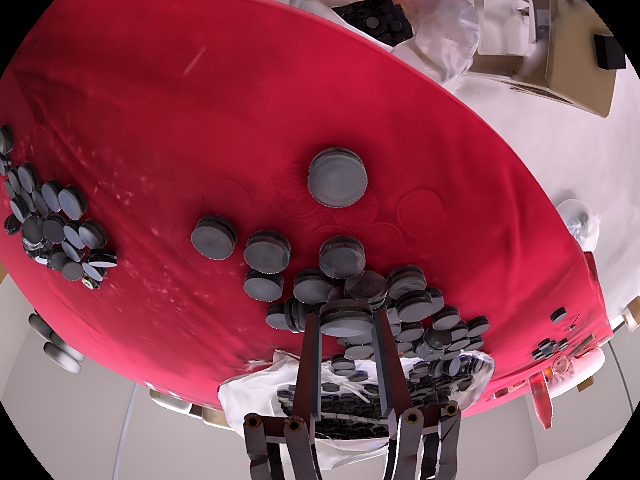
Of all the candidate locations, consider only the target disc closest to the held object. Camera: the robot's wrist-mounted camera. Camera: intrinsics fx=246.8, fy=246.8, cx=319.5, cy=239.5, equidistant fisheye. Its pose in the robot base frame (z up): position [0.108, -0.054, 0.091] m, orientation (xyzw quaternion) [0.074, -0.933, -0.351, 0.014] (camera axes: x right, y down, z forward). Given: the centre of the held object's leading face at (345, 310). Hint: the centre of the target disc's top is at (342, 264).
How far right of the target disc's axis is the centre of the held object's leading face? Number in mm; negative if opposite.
0.7

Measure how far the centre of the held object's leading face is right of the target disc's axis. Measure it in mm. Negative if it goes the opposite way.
0.7

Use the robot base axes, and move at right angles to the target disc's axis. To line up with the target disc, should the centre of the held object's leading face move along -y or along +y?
-y

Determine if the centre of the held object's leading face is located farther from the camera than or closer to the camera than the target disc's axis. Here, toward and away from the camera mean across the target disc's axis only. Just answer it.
farther

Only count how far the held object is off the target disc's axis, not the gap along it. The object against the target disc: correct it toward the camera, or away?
toward the camera

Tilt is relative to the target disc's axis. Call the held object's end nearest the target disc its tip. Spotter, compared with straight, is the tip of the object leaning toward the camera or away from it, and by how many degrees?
Toward the camera, 9°

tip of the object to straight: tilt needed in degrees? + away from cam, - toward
+9°

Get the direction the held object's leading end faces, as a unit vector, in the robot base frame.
[0.04, -0.15, -0.99]
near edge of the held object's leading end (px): (345, 298)
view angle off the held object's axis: 67°
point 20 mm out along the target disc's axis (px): (343, 286)
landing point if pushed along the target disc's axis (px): (343, 268)
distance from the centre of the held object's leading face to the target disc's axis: 5.0 mm
